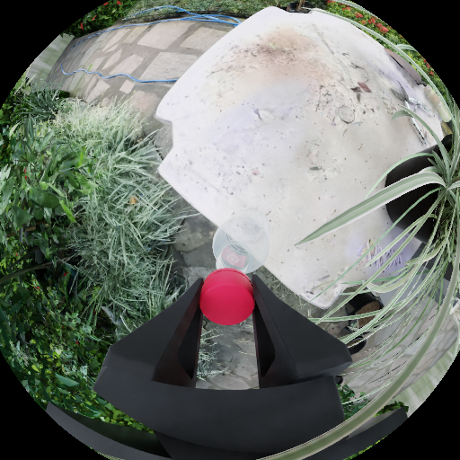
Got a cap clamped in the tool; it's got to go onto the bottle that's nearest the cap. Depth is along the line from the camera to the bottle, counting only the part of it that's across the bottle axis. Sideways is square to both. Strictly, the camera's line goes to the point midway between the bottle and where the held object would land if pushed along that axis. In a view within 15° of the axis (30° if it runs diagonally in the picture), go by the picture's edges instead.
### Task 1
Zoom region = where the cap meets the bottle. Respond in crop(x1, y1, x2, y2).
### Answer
crop(180, 230, 280, 330)
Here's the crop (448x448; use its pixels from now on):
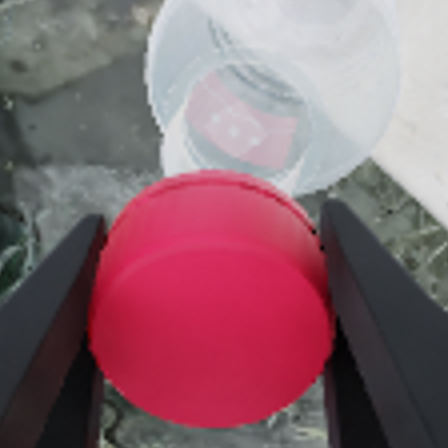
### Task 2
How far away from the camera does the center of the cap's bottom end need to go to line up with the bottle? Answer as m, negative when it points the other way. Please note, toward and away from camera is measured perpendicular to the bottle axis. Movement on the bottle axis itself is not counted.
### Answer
-0.0029
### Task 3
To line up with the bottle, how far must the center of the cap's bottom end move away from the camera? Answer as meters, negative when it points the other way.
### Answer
-0.0029
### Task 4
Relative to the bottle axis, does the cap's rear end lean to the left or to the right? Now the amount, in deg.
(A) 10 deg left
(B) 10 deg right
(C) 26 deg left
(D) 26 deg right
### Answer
B
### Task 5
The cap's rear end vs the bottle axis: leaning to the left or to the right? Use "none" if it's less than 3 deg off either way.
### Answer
Right
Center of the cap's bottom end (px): [213, 269]
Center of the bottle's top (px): [229, 160]
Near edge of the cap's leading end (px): [255, 175]
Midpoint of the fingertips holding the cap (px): [212, 239]
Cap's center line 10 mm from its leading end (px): [212, 308]
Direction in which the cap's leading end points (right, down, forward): [0.00, -0.21, 0.98]
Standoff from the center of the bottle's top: 0.0304 m
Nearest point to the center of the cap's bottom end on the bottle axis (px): [190, 240]
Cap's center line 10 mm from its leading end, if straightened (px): [197, 306]
